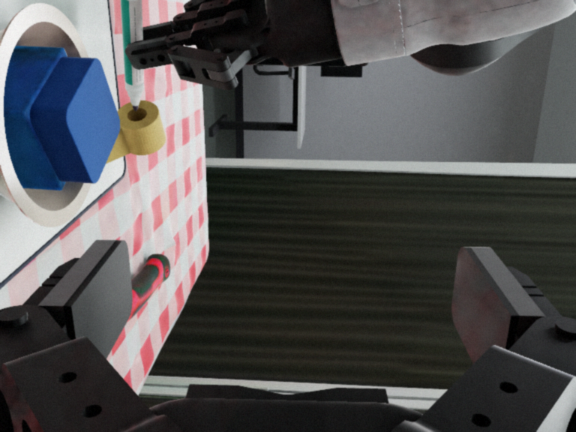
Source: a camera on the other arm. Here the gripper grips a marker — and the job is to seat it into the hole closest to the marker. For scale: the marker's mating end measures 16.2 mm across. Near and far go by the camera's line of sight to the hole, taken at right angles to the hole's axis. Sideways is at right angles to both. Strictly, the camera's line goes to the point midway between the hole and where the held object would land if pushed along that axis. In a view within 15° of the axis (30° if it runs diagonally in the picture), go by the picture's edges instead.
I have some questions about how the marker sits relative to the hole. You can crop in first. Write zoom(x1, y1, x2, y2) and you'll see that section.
zoom(80, 50, 180, 150)
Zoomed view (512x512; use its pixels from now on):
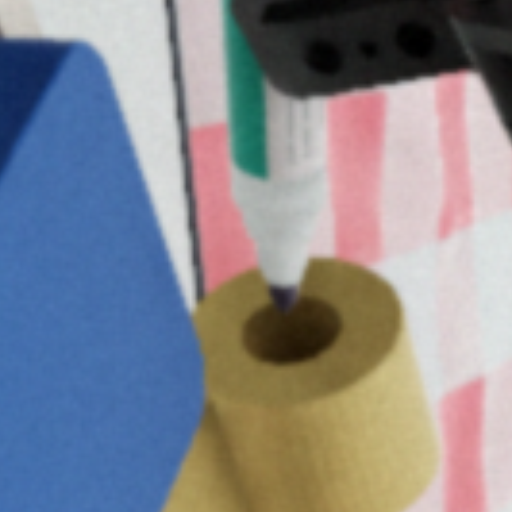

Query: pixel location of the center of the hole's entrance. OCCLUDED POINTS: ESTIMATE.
(291, 330)

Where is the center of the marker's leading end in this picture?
(284, 311)

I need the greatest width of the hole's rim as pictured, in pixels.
102

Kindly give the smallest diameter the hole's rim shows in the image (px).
65

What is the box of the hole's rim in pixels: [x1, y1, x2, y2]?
[240, 296, 341, 364]

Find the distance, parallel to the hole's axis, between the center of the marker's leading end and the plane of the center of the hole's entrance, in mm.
5 mm

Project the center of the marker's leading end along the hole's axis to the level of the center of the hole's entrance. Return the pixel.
(290, 331)

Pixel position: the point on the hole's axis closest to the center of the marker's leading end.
(285, 310)

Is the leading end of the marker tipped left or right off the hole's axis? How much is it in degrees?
12° left
